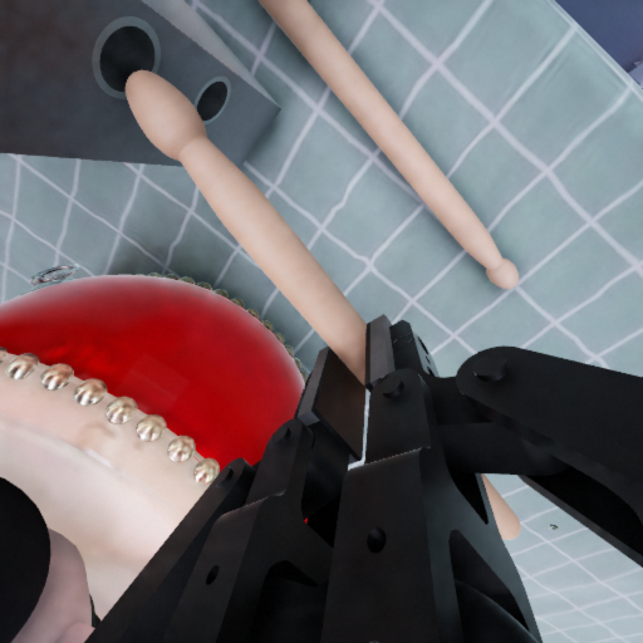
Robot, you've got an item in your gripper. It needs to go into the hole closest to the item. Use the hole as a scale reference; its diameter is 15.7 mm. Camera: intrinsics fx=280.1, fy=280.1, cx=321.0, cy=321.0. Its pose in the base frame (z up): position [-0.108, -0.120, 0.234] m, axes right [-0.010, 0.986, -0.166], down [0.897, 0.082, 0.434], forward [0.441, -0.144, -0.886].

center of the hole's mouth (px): (129, 61)
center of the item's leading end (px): (134, 78)
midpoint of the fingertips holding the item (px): (366, 361)
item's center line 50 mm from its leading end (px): (272, 244)
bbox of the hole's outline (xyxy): [99, 26, 154, 92]
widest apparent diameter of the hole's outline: 67 px
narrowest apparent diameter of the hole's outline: 54 px
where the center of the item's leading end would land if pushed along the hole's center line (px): (114, 57)
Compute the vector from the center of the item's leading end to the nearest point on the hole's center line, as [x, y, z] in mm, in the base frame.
[-0.5, 0.5, -4.3]
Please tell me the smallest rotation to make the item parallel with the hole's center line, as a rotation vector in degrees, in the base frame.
[4, -4, 8]
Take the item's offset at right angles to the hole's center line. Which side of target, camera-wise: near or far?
Near.
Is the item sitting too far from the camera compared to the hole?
No
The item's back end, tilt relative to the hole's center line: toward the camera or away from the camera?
away
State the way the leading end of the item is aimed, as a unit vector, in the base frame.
[-0.79, -0.61, 0.10]
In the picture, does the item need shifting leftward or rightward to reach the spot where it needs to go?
It needs shifting rightward.
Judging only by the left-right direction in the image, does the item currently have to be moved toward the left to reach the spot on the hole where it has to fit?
No
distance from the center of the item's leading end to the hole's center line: 4 mm
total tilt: 10°
